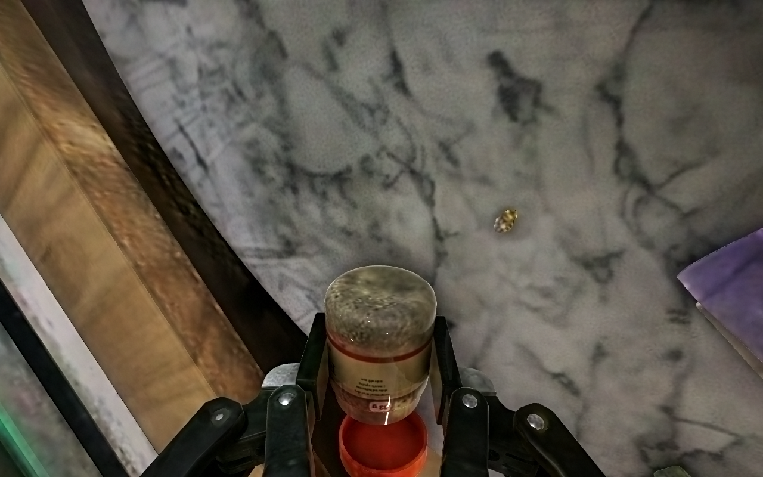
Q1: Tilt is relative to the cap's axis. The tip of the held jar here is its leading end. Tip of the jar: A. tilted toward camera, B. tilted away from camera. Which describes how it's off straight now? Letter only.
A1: B
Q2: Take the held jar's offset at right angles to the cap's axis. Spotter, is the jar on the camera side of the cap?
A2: Yes
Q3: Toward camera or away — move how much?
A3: 2 mm away from the camera.
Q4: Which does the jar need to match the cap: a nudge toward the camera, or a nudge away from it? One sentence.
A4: It needs a nudge away from the camera.
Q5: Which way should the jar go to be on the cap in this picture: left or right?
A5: right
